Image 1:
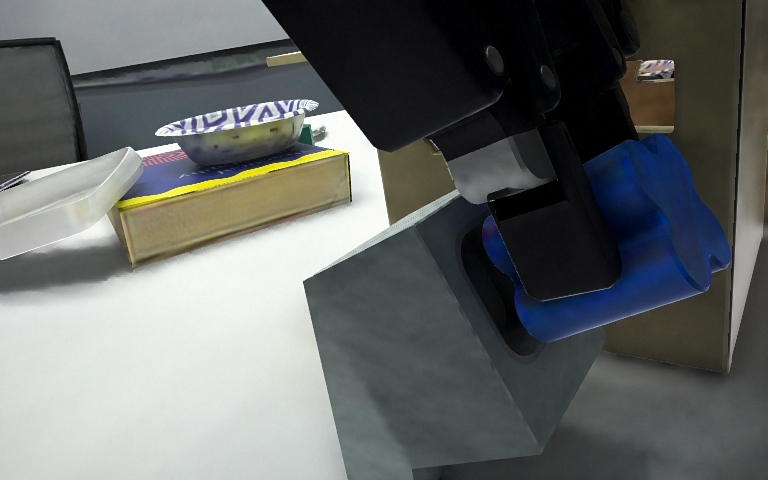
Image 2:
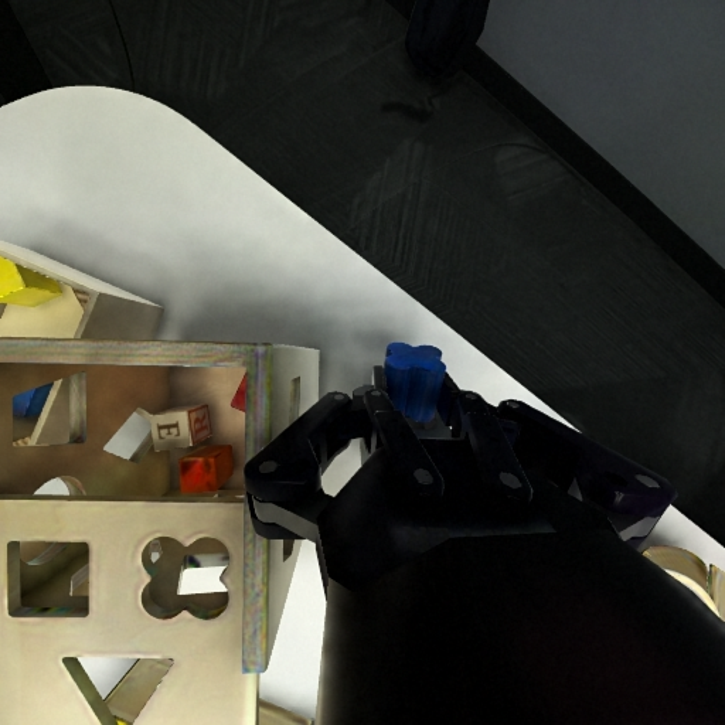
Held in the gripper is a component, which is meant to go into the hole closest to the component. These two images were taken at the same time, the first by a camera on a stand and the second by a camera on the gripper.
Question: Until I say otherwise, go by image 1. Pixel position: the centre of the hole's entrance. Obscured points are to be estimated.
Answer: [515, 277]
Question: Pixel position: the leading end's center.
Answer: [535, 268]
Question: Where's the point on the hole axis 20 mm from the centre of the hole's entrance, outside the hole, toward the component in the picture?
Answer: [580, 253]
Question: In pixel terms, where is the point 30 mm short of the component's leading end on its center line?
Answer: [641, 223]
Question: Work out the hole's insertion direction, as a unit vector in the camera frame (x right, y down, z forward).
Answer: [-0.66, 0.34, 0.67]
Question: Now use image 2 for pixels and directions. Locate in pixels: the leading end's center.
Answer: [406, 404]
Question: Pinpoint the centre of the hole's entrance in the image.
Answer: [405, 411]
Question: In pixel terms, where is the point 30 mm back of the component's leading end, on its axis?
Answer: [412, 368]
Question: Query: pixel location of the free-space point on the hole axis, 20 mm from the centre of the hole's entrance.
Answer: [408, 388]
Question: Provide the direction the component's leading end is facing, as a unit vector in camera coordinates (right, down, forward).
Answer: [-0.04, 0.86, 0.50]
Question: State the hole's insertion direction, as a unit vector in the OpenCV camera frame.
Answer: [-0.04, 0.89, 0.46]
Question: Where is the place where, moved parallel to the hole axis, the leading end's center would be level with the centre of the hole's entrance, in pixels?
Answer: [405, 411]
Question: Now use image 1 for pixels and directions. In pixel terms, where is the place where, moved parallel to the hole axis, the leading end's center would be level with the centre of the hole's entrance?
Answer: [515, 276]
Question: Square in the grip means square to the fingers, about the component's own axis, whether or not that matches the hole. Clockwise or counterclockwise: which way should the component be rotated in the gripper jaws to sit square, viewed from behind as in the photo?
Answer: Counterclockwise
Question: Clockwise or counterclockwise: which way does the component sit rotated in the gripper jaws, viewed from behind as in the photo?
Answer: Clockwise
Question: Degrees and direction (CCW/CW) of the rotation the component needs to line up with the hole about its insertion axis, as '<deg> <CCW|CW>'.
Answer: 9.7 CCW
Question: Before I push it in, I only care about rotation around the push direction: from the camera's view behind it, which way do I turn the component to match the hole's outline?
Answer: Counterclockwise
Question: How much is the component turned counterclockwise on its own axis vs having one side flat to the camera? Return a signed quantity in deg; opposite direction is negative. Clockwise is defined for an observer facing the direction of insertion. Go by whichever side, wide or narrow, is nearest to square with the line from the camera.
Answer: 3.1
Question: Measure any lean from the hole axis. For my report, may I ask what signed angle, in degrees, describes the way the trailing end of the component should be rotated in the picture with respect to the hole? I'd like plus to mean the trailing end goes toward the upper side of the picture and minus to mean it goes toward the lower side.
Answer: -2.7°
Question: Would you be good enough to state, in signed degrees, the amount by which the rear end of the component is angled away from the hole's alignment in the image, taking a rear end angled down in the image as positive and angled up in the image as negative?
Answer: -2.7°
